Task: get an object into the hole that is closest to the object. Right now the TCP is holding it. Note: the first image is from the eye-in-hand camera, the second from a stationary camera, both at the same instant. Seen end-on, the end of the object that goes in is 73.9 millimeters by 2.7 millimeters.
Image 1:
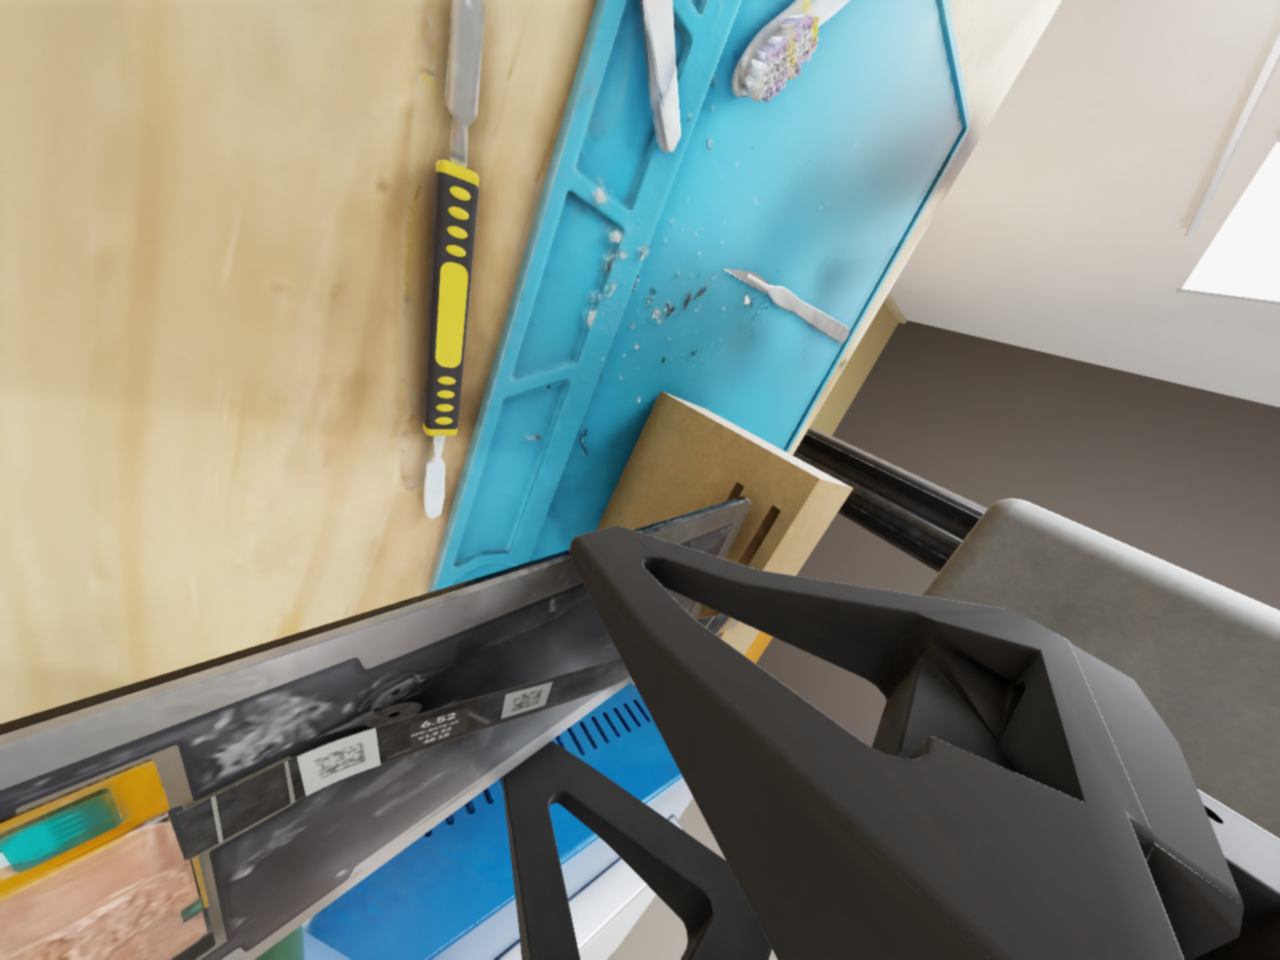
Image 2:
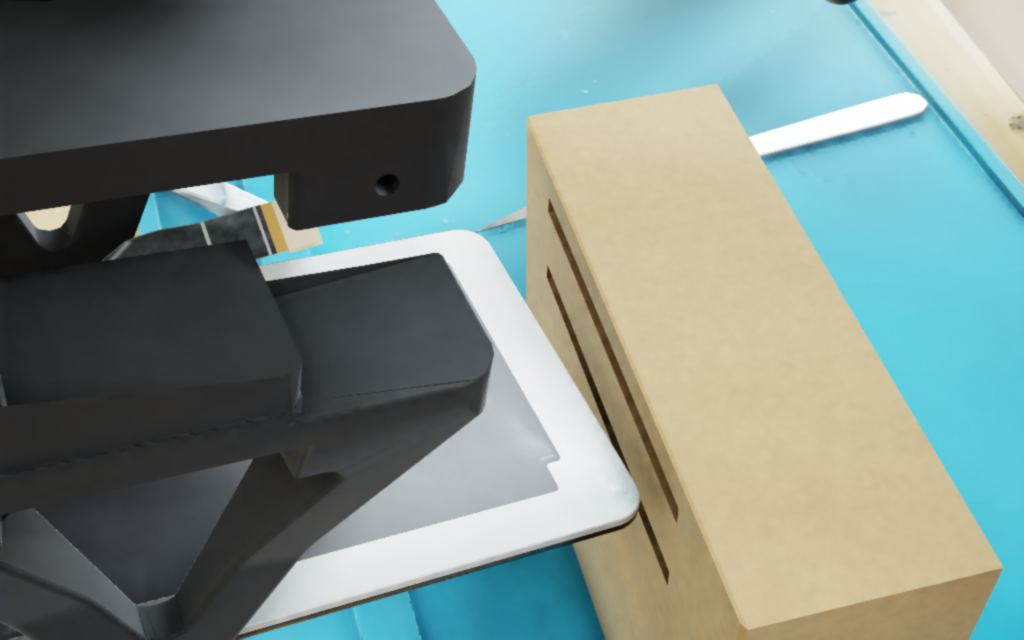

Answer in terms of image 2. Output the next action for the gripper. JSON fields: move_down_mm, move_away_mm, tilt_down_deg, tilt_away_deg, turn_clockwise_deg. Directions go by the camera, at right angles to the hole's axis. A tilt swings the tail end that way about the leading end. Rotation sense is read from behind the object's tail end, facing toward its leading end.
{"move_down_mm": -1.0, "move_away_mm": -5.2, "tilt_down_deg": -1, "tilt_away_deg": 12, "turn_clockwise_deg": 1}
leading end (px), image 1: (714, 574)
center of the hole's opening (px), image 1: (730, 585)
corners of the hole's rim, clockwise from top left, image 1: (772, 505), (781, 510), (692, 657), (685, 650)
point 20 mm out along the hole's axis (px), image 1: (702, 590)
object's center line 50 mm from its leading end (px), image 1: (632, 620)
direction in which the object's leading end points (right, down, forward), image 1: [0.64, -0.10, 0.76]
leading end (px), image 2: (557, 359)
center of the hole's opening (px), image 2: (606, 344)
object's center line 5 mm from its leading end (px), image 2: (532, 365)
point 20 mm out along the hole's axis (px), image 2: (496, 366)
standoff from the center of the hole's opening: 8.1 mm
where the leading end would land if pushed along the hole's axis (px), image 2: (600, 350)
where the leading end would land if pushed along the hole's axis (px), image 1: (725, 573)
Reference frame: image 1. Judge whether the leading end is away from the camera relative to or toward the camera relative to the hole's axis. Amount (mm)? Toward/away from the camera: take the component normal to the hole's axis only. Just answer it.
away, 1.3 mm
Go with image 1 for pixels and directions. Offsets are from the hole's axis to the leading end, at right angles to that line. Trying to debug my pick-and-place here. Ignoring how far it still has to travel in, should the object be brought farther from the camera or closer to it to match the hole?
Closer
